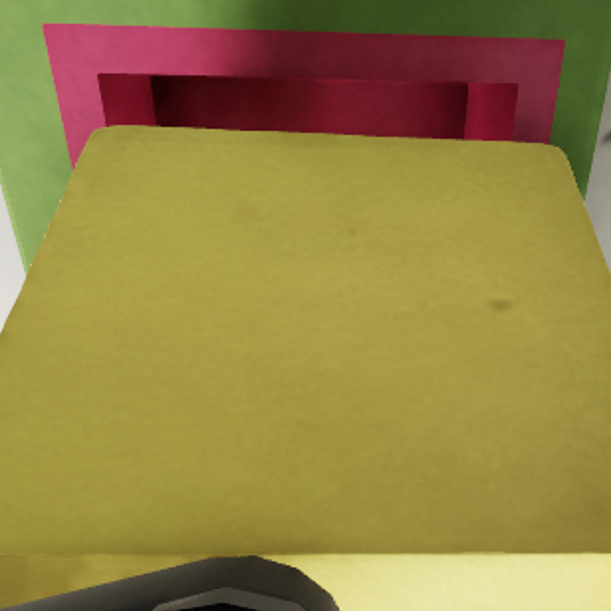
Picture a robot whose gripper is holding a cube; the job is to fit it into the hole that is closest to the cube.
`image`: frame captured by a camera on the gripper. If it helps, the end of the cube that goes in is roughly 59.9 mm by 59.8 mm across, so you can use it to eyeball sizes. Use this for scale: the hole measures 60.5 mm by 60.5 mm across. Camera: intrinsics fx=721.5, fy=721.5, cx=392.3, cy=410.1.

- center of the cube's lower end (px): [331, 310]
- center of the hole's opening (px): [317, 272]
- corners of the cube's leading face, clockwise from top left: [90, 122], [563, 142], [487, 431], [170, 428]
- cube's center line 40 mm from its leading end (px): [328, 529]
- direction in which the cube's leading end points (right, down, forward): [-0.05, -0.76, 0.65]
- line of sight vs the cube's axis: 41°
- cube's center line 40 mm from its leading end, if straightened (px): [342, 476]
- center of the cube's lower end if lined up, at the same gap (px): [318, 300]
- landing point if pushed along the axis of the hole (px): [330, 282]
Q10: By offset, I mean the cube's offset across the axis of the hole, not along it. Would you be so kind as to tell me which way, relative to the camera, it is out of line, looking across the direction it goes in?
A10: Away from the camera
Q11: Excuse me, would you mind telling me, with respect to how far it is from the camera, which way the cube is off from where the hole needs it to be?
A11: Too far from the camera
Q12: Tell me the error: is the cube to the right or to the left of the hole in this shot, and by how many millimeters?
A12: To the right, 2.0 millimeters
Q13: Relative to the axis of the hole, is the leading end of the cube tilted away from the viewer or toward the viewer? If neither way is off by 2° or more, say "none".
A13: toward
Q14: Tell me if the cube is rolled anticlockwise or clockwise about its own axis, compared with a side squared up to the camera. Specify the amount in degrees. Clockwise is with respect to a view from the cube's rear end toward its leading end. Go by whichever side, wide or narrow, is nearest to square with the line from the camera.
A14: 0°
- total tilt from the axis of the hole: 14°
